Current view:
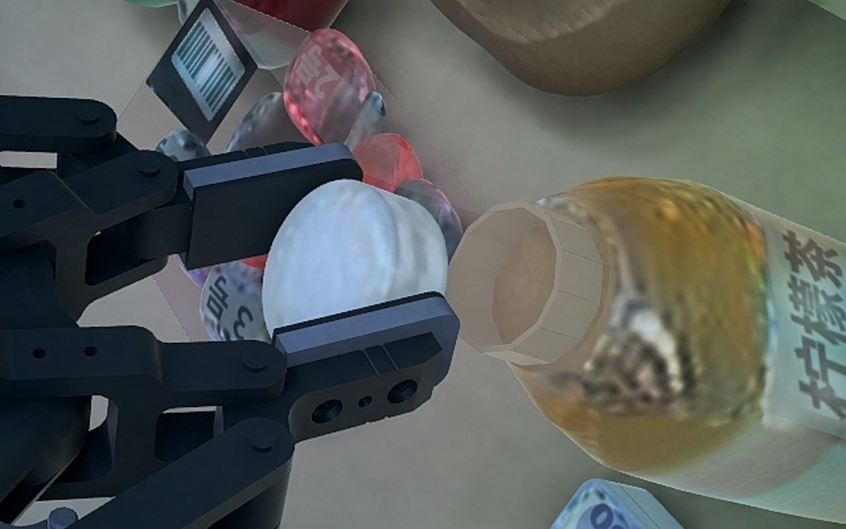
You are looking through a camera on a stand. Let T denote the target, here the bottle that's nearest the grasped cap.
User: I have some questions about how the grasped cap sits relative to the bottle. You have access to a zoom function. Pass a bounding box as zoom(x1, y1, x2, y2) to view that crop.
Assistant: zoom(300, 130, 650, 480)
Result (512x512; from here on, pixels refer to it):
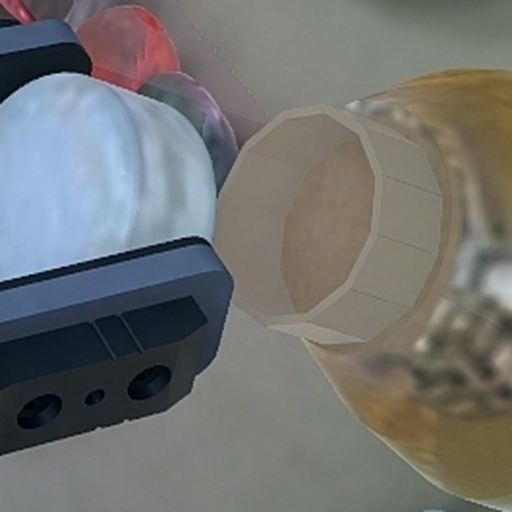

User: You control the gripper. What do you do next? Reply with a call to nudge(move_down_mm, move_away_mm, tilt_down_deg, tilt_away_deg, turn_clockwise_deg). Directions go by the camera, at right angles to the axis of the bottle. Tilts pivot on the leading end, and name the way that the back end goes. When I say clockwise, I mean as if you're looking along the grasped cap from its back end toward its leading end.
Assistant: nudge(-10.0, -7.8, 1, -1, 0)
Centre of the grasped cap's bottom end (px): [120, 234]
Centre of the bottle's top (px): [294, 214]
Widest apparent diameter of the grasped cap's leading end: 275 px
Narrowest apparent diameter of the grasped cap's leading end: 183 px
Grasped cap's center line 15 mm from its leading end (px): [42, 209]
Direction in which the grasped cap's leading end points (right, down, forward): [0.70, 0.23, 0.67]
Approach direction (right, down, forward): [0.70, 0.22, 0.68]
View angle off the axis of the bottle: 45 degrees
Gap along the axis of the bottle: 24.3 mm
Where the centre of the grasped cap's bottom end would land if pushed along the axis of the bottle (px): [238, 268]
